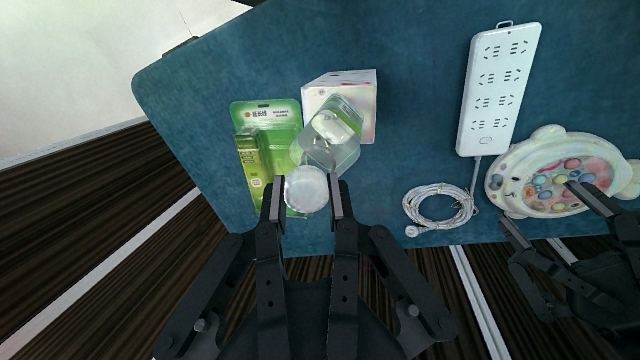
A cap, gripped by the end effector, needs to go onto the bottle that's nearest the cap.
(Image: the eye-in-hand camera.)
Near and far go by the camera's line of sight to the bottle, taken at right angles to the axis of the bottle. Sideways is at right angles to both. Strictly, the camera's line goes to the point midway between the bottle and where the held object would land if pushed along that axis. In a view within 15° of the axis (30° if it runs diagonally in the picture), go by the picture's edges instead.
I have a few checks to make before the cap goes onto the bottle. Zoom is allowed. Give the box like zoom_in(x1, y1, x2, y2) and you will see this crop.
zoom_in(260, 120, 360, 220)
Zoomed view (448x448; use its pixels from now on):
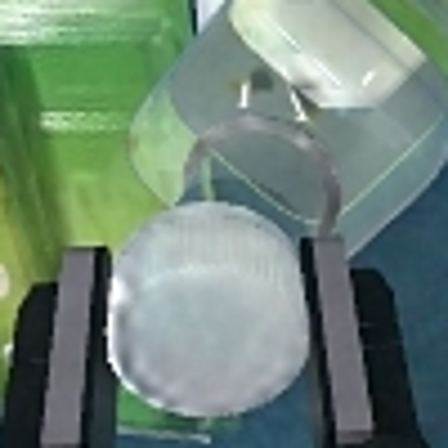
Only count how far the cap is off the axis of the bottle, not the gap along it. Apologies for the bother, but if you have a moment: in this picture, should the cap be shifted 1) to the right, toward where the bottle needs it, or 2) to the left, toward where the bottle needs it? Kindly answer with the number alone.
1
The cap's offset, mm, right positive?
-2.0 mm
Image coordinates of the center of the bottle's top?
(260, 193)
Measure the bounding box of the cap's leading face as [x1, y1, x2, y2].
[113, 201, 301, 350]
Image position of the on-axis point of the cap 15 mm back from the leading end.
(208, 338)
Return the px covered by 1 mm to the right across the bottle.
5.1
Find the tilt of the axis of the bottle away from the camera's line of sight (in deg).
30 degrees
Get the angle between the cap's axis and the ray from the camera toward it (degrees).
38 degrees
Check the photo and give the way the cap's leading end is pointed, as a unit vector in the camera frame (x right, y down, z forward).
[-0.06, -0.60, 0.80]
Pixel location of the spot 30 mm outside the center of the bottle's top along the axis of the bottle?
(223, 273)
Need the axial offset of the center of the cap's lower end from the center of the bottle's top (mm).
32.1 mm
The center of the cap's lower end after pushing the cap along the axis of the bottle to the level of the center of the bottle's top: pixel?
(249, 193)
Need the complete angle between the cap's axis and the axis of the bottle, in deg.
16 degrees
